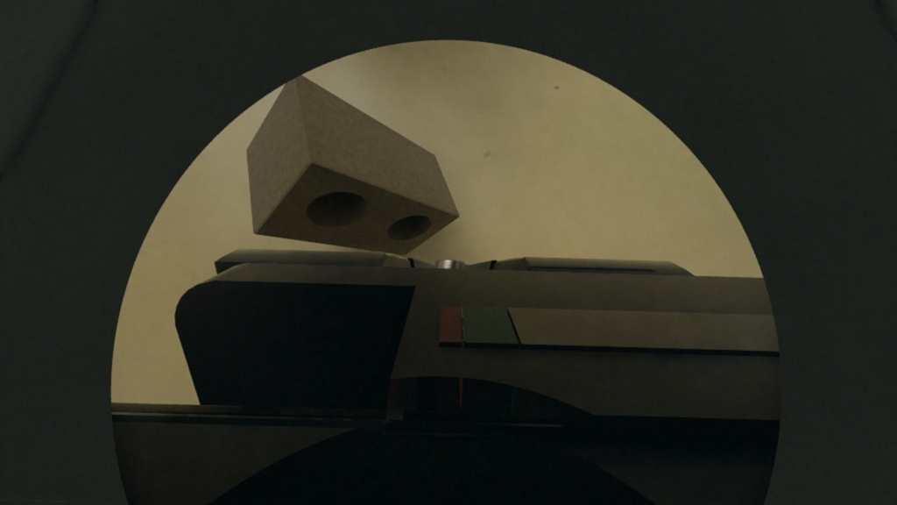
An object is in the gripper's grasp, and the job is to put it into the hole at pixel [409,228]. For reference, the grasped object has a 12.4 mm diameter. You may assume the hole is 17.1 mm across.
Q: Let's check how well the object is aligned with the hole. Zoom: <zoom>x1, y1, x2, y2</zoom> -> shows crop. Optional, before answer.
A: <zoom>330, 180, 490, 340</zoom>
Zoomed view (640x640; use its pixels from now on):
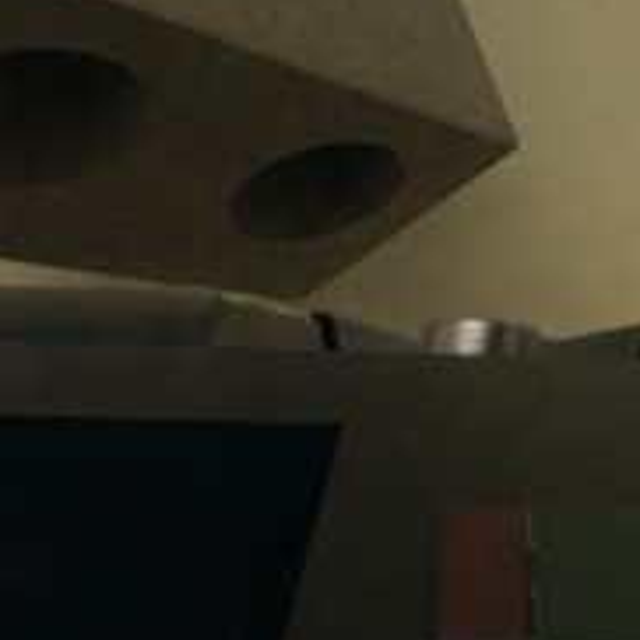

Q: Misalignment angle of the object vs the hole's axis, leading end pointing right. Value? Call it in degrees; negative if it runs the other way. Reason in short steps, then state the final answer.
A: Leading end at (480, 326)
10 mm back along its center line: (478, 427)
If it were straight, that would be at (514, 418)
The difference has a component of 36.5 px left
At about 10.32 px/mm, that's 36.5 / 10.32 = 3.5 mm
Its tail end leans asin(3.5 / 10) = 20° that way, so its leading end points right
So: 20

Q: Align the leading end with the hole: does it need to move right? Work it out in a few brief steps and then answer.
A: Leading end at (480, 326), hole at (318, 194)
Gap along the axis ≈ 13.6 mm
Pushed straight in, it lands at (437, 211)
Its miss has a component of 106.8 px right
Scale that way ≈ 10.17 px/mm
Offset = 106.8 / 10.17 = 10.5 mm
So: No

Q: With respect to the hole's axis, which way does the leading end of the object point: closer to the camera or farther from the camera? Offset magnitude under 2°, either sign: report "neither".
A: Closer

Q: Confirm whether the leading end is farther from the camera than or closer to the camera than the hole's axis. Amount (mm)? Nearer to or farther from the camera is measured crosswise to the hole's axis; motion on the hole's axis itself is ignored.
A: Farther, 11.7 mm

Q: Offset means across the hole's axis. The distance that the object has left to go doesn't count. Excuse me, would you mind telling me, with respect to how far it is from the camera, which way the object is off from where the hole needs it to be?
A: Too far from the camera

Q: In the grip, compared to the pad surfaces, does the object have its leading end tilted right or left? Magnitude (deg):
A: Can't tell exactly from this view: somewhere between 25° left and 15° right. I'd look again from closer, or from another side.

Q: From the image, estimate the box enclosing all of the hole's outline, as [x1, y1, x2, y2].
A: [228, 141, 406, 241]

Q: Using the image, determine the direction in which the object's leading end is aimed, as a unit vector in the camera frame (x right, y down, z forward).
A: [0.02, -0.99, 0.16]

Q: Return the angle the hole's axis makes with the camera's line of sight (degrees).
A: 62°
